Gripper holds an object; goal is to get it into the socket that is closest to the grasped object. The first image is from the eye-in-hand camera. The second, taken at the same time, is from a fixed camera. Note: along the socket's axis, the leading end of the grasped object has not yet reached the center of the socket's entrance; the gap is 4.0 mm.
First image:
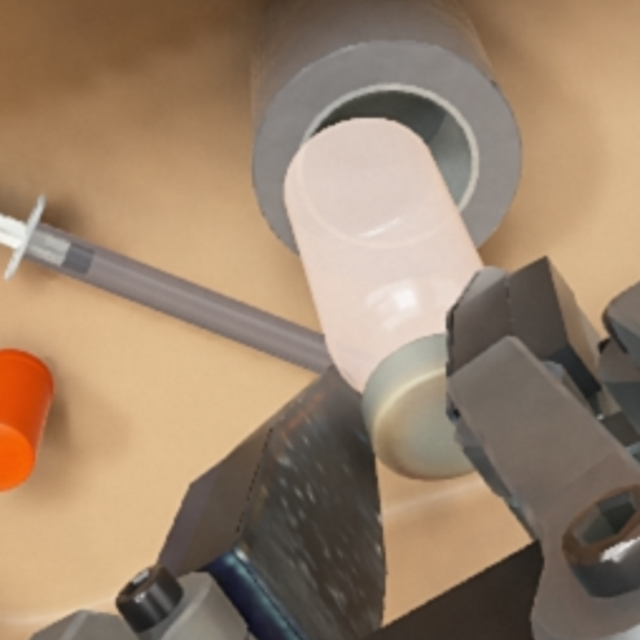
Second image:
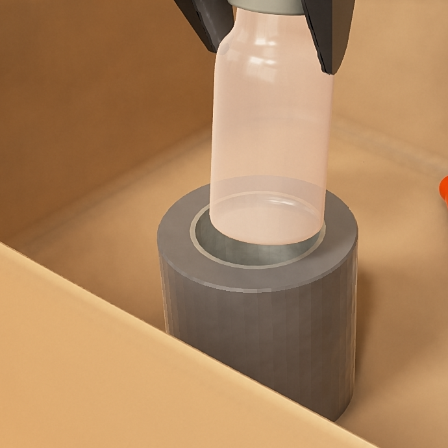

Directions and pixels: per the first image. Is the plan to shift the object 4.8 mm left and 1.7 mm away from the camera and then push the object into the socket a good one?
No. That move goes the wrong way. Tilt the object's tail end 7 deg left and 11 deg towards the camera, pivoting on its leading end. Move the object 4.8 mm right and 1.7 mm away from the camera. Then push it straight in.
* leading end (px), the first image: [356, 176]
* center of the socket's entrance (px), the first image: [387, 168]
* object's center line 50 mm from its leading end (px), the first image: [448, 417]
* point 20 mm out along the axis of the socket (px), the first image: [401, 230]
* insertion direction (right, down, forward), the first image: [-0.03, -0.43, 0.90]
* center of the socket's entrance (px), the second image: [258, 228]
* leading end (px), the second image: [266, 225]
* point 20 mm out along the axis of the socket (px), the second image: [255, 145]
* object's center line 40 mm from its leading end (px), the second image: [277, 31]
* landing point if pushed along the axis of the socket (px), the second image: [266, 241]
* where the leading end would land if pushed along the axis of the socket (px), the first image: [354, 165]

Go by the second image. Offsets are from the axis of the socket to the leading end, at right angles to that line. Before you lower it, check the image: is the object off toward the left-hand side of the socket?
No

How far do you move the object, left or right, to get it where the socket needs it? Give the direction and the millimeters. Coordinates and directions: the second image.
1.7 mm left
